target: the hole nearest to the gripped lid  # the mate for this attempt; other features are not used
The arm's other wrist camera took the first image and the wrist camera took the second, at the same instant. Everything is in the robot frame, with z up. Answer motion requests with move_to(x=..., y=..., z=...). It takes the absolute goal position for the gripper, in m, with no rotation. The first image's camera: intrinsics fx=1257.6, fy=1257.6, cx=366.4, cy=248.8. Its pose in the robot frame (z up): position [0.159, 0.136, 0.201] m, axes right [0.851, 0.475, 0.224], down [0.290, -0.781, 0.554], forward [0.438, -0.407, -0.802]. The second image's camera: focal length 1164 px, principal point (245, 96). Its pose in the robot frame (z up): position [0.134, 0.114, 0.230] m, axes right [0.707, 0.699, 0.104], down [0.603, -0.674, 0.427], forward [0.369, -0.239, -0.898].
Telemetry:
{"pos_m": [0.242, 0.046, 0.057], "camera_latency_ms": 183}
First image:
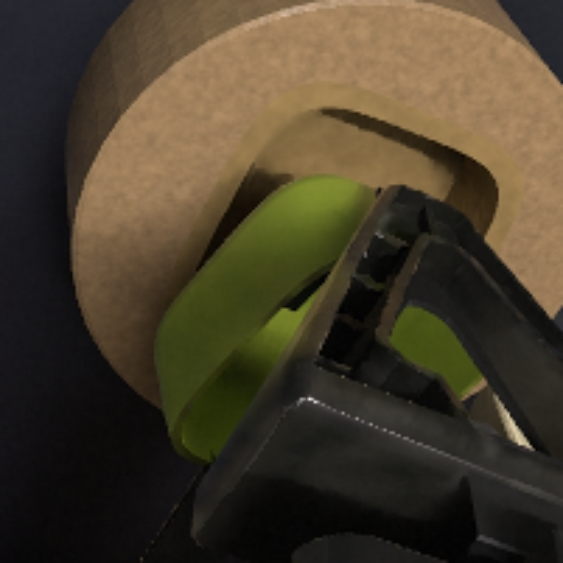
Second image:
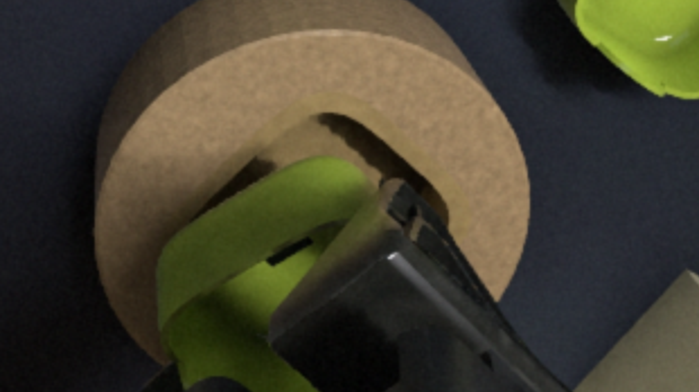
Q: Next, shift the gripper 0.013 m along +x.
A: move_to(x=0.255, y=0.046, z=0.057)
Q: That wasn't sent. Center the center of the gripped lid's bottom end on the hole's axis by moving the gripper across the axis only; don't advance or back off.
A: move_to(x=0.252, y=0.047, z=0.057)
